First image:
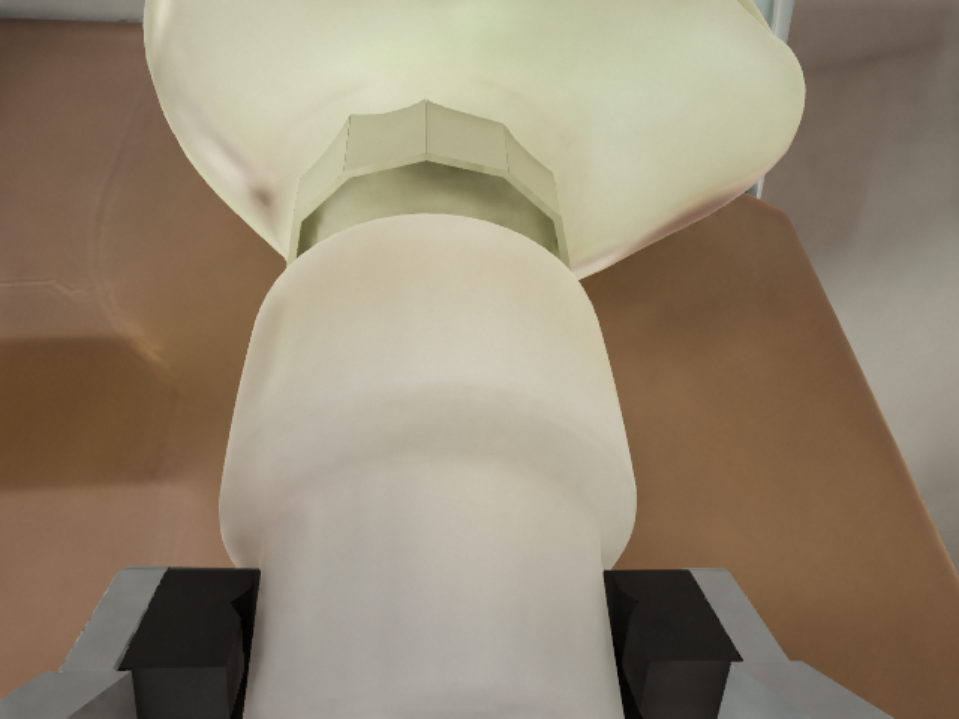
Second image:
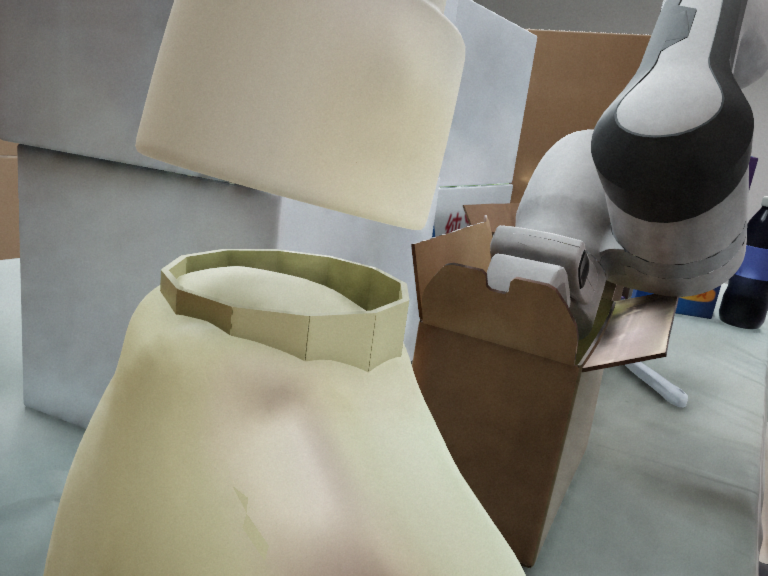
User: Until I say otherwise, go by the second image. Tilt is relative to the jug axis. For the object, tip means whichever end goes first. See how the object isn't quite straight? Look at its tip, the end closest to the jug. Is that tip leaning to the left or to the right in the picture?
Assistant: Left
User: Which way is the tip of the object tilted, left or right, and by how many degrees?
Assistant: Left, 9 degrees
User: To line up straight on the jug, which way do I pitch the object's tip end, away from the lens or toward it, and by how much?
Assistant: Away from the lens, 6°
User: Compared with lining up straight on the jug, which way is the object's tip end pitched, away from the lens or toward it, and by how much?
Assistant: Toward the lens, 6°
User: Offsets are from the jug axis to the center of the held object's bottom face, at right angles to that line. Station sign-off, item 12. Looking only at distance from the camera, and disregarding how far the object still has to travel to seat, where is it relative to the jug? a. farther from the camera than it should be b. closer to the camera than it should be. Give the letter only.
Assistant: b
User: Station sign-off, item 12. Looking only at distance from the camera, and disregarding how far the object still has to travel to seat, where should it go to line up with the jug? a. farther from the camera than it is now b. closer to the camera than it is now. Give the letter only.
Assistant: a
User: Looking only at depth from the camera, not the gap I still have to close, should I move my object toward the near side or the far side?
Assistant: Toward the far side.
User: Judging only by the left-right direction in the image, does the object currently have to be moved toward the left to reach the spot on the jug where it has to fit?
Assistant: No
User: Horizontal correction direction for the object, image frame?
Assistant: right
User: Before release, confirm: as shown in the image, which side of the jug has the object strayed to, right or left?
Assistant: Left
